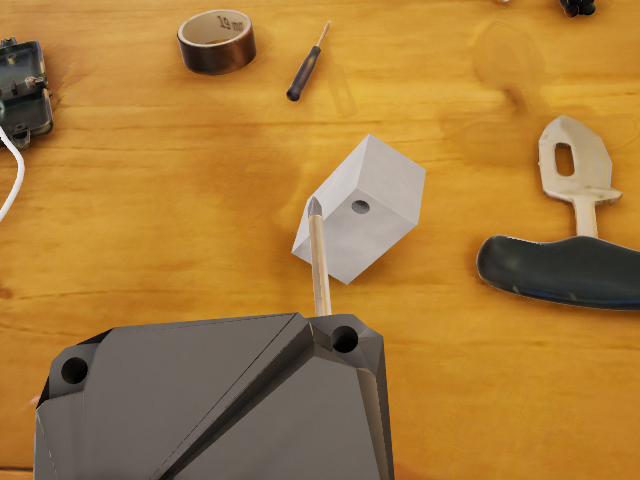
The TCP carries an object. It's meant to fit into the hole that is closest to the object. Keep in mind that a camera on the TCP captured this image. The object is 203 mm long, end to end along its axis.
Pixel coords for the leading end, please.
(313, 196)
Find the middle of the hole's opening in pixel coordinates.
(360, 207)
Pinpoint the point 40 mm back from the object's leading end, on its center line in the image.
(321, 294)
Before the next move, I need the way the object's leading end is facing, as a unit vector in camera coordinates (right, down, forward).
[-0.07, -0.80, 0.59]
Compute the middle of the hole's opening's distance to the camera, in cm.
25.7 cm
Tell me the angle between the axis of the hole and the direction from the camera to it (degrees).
44 degrees
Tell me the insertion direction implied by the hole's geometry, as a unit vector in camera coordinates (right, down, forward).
[0.19, -0.71, 0.68]
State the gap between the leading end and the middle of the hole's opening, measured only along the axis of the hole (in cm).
0.3 cm
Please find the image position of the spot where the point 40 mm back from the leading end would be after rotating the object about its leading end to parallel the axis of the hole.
(287, 282)
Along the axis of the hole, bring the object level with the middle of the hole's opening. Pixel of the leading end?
(315, 190)
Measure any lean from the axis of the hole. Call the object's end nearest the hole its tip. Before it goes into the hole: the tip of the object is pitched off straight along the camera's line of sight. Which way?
Toward the lens
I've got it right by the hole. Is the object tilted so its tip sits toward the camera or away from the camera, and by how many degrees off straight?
Tip toward the camera, 5°
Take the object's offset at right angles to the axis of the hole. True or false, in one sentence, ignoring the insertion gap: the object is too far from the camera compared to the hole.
False, it is not too far from the camera.
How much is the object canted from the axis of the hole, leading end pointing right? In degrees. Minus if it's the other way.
-16
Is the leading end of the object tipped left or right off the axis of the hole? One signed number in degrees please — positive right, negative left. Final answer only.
-16
